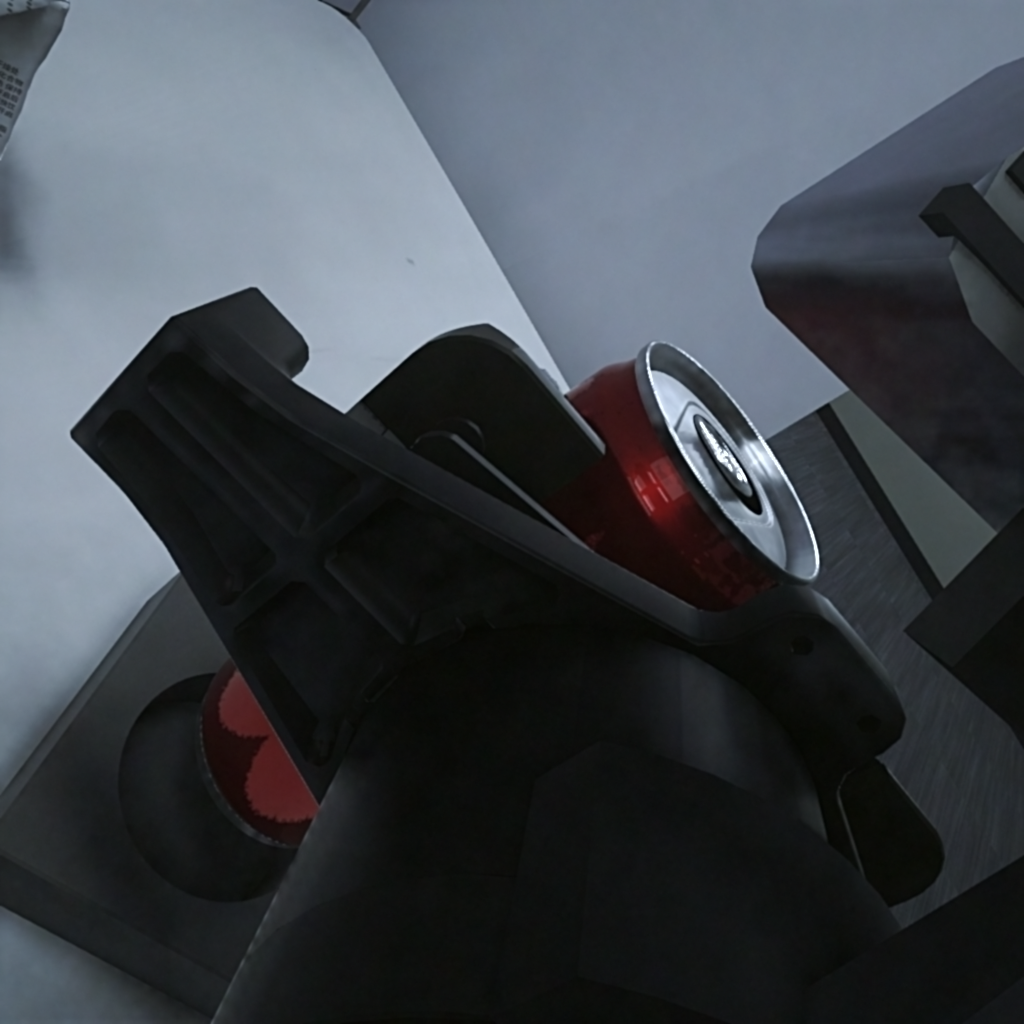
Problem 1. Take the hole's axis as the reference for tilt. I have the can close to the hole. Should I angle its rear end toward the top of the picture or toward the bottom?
Bottom

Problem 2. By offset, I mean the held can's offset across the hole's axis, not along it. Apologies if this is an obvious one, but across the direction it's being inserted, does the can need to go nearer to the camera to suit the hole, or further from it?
nearer

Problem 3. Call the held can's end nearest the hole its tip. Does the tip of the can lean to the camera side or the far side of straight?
It leans to the camera side, by 4°.

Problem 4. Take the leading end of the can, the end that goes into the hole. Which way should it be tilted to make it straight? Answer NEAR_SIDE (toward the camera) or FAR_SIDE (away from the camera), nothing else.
FAR_SIDE
